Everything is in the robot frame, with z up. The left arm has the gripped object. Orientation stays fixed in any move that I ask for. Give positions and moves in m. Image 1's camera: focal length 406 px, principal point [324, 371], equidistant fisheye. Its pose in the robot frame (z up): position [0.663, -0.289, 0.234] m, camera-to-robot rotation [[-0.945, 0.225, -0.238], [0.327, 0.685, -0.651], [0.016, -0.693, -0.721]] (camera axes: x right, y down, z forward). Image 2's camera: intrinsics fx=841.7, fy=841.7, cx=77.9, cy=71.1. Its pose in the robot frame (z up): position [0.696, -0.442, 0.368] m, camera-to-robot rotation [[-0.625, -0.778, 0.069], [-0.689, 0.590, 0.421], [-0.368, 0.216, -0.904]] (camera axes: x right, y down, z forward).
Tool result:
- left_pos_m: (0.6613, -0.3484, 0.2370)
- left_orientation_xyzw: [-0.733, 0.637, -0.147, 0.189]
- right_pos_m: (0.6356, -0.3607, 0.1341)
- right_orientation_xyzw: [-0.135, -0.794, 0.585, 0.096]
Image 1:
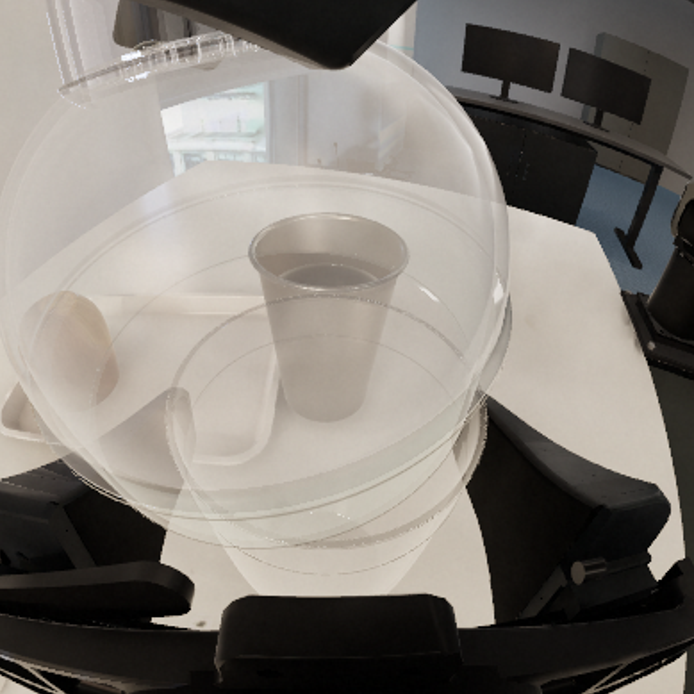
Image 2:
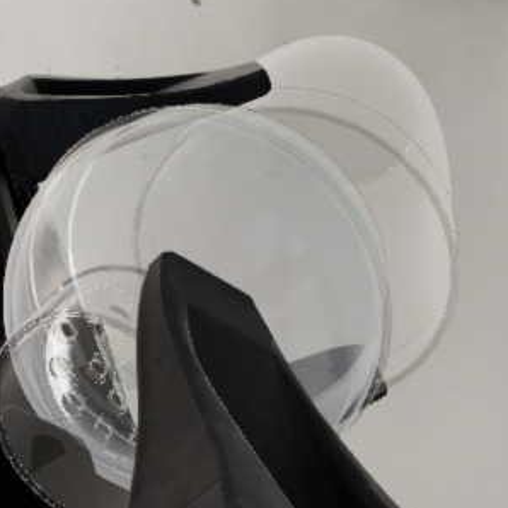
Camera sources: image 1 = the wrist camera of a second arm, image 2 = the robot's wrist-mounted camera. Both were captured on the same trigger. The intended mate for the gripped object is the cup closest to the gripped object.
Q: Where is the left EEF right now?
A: (0.6613, -0.3484, 0.2370)
